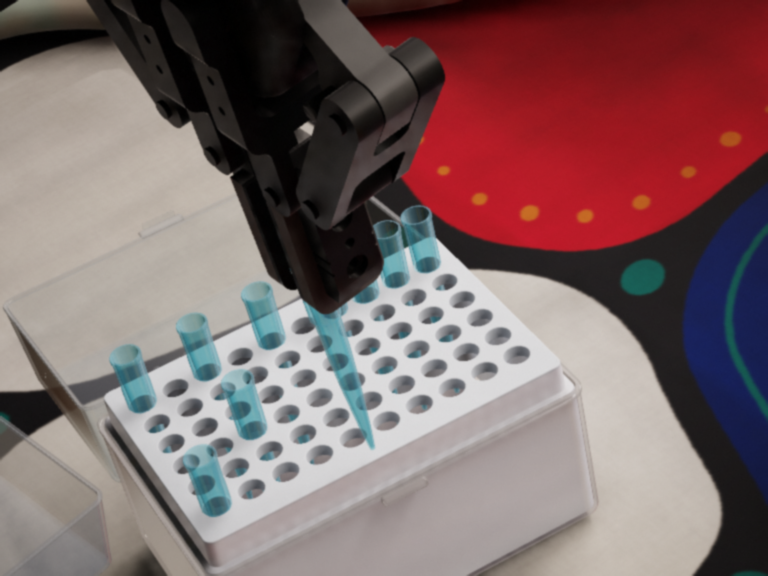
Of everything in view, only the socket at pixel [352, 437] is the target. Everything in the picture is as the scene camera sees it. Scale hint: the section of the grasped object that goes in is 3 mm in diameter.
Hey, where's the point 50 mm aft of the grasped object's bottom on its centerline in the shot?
(327,320)

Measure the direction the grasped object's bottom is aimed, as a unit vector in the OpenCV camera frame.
[0.23, 0.70, 0.68]

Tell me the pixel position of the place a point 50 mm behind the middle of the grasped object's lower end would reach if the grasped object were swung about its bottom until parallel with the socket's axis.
(334,307)

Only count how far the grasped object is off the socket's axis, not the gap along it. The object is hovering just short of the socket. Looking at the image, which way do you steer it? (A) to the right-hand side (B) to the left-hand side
B

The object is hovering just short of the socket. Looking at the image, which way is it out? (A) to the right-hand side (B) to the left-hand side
A

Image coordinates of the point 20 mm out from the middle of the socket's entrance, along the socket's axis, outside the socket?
(337,383)

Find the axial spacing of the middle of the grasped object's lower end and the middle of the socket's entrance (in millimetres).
3.5 mm

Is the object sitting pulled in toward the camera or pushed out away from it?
Pulled in toward the camera, 10.3 mm.

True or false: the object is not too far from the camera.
True

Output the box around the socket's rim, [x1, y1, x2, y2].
[339, 428, 366, 447]

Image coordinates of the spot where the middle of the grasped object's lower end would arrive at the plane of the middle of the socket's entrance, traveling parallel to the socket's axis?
(375,457)

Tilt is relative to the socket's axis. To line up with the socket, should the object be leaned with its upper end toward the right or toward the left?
Its upper end should be leaned toward the right.

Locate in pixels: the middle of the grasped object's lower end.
(372,448)

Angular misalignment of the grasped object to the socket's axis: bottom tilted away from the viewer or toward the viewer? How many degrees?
away, 5 degrees

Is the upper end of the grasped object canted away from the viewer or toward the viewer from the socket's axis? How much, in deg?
toward, 5 degrees

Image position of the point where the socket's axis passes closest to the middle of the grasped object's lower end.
(350,428)
